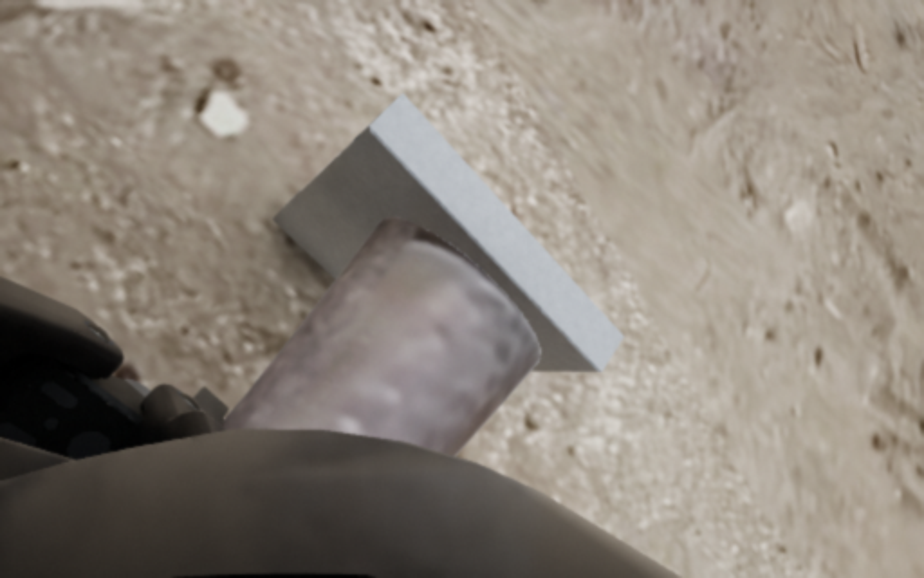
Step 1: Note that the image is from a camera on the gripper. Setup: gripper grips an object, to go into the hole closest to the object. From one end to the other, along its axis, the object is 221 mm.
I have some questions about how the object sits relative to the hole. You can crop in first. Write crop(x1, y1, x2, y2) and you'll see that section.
crop(240, 0, 800, 560)
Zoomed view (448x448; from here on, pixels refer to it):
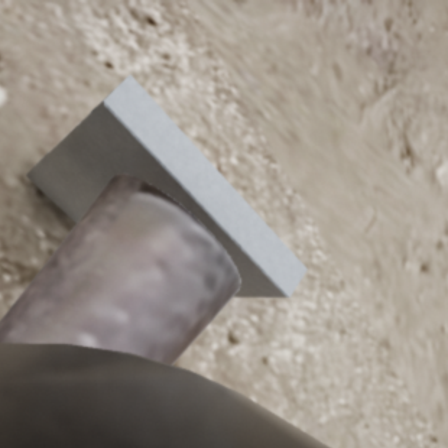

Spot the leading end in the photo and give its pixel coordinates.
[176, 233]

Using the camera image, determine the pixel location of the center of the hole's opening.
[177, 230]

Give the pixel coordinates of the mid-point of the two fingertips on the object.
[17, 401]

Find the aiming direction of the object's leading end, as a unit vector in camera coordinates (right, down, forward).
[0.58, -0.72, 0.38]

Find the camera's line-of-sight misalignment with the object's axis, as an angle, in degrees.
68

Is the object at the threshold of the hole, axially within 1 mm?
no

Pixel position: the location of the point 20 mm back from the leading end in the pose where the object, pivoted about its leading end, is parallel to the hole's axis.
[140, 278]

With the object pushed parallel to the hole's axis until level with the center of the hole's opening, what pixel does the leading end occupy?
[201, 201]

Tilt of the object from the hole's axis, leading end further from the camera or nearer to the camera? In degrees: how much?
1° nearer

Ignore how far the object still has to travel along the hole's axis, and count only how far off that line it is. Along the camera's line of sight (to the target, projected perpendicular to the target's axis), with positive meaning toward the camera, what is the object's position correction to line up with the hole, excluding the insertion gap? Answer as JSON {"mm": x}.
{"mm": -33.7}

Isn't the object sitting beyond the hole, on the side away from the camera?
No
